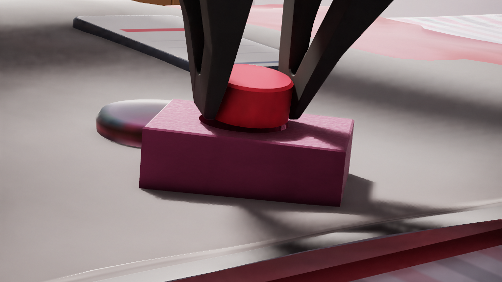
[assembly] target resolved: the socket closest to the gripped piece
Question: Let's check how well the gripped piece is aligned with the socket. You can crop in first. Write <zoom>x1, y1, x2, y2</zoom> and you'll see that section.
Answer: <zoom>150, 10, 340, 200</zoom>
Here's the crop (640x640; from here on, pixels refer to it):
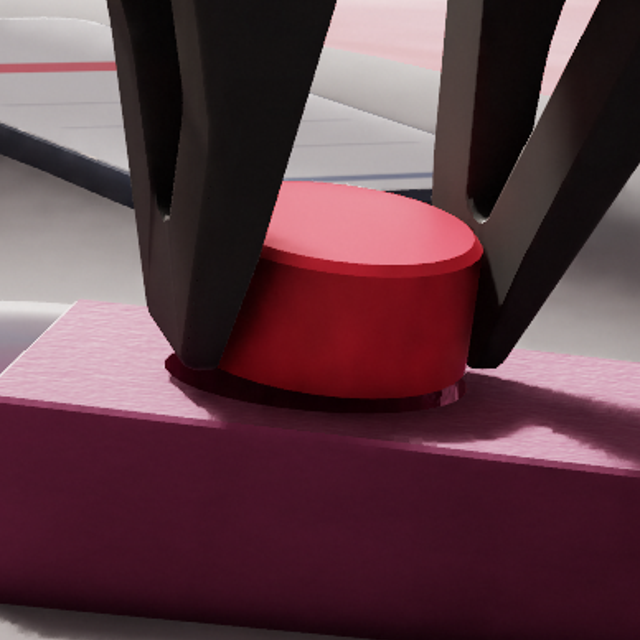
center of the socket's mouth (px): (316, 374)
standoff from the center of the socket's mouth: 3.3 mm
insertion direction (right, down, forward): [-0.08, 0.96, 0.25]
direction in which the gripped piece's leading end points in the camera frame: [-0.13, 0.93, 0.34]
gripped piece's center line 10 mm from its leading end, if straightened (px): (331, 255)
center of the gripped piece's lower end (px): (323, 348)

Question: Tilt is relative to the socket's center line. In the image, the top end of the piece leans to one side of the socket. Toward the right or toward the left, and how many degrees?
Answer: Toward the right, 3°

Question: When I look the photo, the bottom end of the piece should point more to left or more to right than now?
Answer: right
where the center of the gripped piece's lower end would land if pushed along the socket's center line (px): (321, 378)
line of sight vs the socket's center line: 77°
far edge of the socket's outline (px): (319, 340)

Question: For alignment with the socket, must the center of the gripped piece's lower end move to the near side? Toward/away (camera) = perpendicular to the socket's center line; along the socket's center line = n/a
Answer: no

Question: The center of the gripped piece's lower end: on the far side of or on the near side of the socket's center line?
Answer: near side

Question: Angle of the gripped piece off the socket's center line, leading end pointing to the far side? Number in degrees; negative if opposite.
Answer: 5
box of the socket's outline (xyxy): [164, 338, 467, 413]
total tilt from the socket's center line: 6°
